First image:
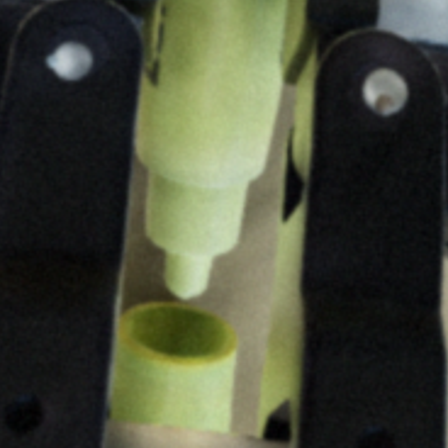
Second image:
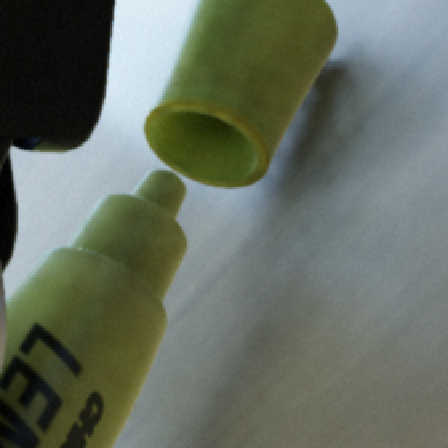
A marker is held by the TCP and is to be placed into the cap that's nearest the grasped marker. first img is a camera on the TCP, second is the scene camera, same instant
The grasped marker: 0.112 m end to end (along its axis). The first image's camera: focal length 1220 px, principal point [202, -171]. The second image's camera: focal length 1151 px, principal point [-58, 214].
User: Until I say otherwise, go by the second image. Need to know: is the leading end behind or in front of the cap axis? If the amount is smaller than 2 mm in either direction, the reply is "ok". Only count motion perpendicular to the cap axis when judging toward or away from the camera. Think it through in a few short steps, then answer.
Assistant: The second image: leading end at [173, 171], cap at [204, 147]
The first image: leading end at [183, 299], cap at [177, 331]
Let g be the gap along the axis, d the offset away from the second image's camera, and s the offset to the right in the second image
s ≈ -2.1 mm
In the second image it looks 4.1 mm out along the axis: 0.82 g + 0.57 d + 0.01 s = 4.1
In the first image it looks 0.2 mm across the axis (right is positive): 0.94 d - 0.34 s = 0.2
Solving: g = 5.4 mm, d = -0.5 mm
Answer: ok
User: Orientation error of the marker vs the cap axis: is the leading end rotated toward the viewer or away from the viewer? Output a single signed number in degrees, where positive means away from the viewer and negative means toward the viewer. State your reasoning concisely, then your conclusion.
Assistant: If it were straight, the marker would be seen about 57° from end-on
It's seen about 54° from end-on
Its rear end leans 57 - 54 = 3° toward the viewer, so its leading end points away from the viewer
Answer: 3
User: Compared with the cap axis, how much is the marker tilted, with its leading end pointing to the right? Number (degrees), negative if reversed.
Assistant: 4
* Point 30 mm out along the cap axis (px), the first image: [209, 106]
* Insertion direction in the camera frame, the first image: [-0.14, 0.99, 0.08]
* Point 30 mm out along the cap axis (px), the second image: [106, 353]
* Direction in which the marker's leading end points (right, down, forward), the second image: [0.51, -0.73, 0.46]
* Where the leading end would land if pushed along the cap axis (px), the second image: [189, 137]
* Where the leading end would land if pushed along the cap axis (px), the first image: [178, 339]
